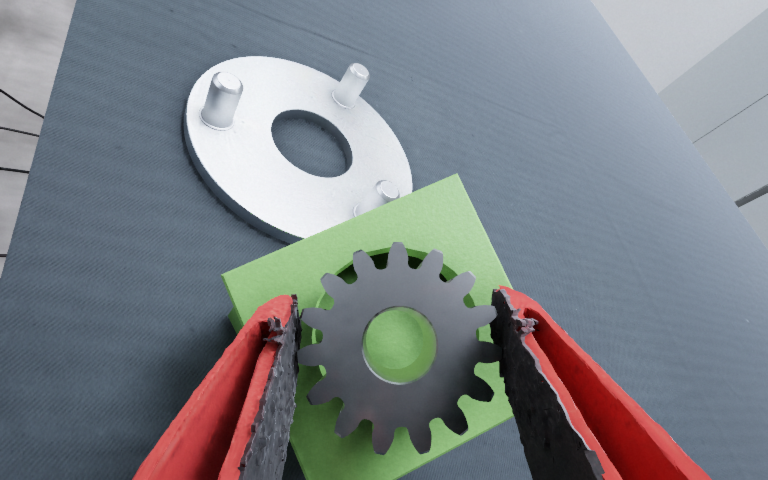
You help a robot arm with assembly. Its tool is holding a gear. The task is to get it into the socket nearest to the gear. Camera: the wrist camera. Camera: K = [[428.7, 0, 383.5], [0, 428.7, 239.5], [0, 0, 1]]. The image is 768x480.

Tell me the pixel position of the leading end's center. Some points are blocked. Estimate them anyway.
(394, 339)
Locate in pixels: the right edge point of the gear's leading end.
(475, 338)
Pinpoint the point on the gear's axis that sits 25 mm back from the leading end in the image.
(399, 344)
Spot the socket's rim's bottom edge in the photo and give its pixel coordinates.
(397, 418)
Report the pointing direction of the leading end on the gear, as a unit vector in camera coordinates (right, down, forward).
[-0.02, 0.19, 0.98]
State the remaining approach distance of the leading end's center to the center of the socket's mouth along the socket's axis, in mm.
Unclear from nearly end-on: probably 1 to 14 mm. A look from the side would help.
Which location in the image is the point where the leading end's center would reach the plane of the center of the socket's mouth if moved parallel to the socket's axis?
(391, 336)
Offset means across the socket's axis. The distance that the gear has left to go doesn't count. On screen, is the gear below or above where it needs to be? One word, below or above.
below
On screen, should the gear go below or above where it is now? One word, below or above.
above
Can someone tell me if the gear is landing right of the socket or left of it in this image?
It's landing left of it.
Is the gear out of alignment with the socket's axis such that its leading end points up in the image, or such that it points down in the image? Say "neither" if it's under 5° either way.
neither
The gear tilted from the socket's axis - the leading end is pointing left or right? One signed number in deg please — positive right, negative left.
5
